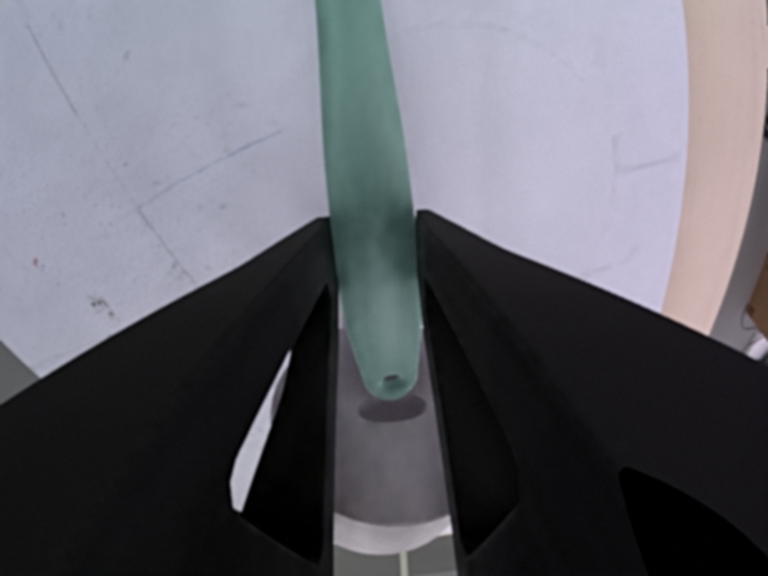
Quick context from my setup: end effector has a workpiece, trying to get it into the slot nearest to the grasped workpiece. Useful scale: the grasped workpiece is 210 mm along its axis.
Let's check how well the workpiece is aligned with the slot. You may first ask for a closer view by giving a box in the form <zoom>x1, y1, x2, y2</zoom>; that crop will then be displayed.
<zoom>260, 150, 590, 480</zoom>
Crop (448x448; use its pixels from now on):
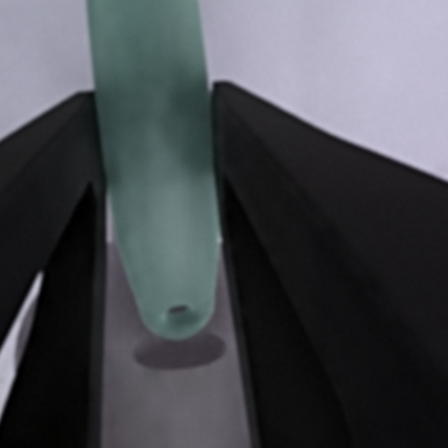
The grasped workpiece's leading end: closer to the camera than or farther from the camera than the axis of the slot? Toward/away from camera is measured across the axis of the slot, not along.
Farther
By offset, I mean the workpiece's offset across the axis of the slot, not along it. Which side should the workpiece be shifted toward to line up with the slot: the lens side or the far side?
the lens side
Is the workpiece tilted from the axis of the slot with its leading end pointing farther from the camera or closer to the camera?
Closer
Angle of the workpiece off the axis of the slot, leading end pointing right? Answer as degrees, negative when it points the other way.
12
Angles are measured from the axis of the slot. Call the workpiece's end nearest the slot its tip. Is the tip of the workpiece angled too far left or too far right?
Too far right
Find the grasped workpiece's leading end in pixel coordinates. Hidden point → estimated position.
(180, 335)
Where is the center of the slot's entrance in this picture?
(180, 350)
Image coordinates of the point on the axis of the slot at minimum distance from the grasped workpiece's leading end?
(181, 344)
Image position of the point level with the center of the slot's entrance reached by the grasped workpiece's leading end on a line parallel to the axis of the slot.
(179, 341)
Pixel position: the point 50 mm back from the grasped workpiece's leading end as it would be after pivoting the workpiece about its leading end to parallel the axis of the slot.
(220, 139)
